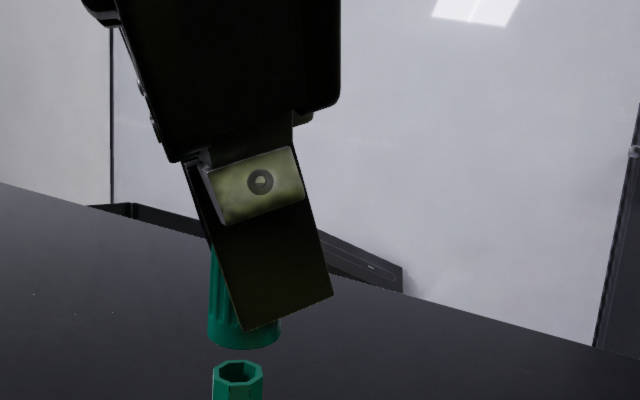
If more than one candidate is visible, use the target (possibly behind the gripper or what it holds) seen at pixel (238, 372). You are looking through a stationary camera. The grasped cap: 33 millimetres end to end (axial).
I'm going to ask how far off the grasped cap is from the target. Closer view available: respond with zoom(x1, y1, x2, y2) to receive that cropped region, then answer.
zoom(190, 280, 310, 400)
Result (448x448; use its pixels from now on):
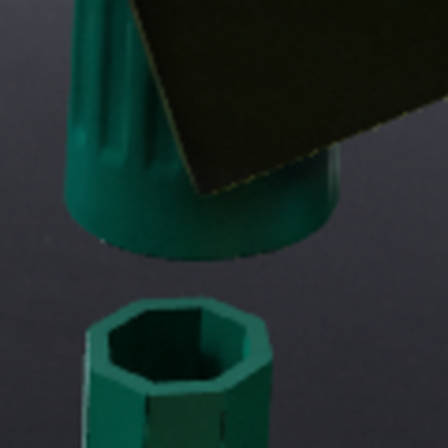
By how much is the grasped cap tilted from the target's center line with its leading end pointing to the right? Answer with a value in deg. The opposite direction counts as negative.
+1
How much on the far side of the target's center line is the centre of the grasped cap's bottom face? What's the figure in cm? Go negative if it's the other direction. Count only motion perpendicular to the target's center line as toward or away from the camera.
-0.65
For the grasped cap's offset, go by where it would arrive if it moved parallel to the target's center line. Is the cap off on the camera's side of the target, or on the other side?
the camera's side
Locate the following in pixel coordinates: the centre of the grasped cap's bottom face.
(204, 194)
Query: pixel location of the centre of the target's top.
(179, 343)
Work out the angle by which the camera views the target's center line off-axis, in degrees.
60
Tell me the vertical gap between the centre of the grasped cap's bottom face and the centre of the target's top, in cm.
1.42
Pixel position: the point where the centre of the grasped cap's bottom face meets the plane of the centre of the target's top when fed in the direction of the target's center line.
(195, 397)
